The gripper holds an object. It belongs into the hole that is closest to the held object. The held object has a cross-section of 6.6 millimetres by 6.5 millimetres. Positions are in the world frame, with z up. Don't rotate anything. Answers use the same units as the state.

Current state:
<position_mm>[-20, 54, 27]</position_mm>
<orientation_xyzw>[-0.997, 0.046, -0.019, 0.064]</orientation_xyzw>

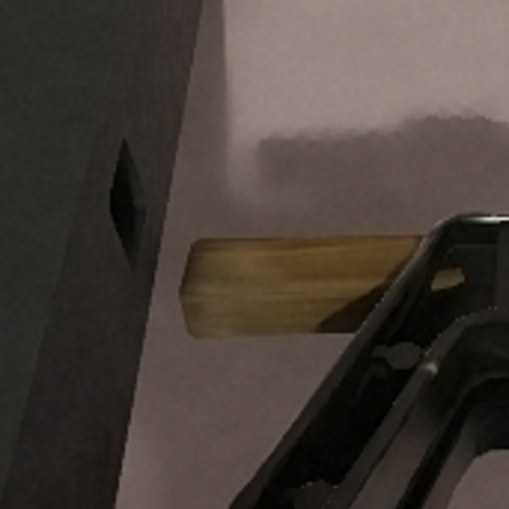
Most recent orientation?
[-0.997, 0.046, -0.019, 0.064]

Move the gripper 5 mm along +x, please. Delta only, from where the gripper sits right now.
[5, 0, 0]
